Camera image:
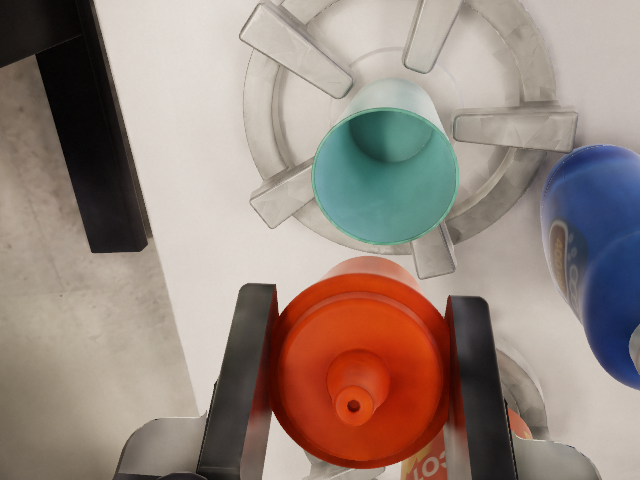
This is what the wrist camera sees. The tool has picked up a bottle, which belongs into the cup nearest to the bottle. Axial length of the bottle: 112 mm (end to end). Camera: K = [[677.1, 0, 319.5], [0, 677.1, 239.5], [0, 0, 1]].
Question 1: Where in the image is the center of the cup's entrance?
(384, 179)
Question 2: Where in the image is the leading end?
(368, 313)
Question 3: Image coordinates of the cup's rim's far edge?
(377, 242)
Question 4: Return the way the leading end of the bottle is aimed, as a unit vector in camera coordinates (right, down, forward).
[0.09, -0.01, 1.00]
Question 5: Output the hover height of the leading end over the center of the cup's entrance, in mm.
35.0 mm
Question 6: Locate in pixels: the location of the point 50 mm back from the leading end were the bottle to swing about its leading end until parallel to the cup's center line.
(355, 426)
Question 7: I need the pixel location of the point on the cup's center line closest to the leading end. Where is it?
(379, 224)
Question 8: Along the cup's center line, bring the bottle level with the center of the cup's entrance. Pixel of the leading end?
(374, 259)
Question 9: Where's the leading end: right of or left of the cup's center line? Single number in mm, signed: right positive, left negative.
-0.4
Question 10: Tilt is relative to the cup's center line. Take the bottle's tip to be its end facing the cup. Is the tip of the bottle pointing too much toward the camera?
No
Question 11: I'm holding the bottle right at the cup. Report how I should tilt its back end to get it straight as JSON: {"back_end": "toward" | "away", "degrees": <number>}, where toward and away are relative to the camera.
{"back_end": "away", "degrees": 26}
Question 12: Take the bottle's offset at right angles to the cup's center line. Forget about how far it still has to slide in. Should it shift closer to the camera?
Yes
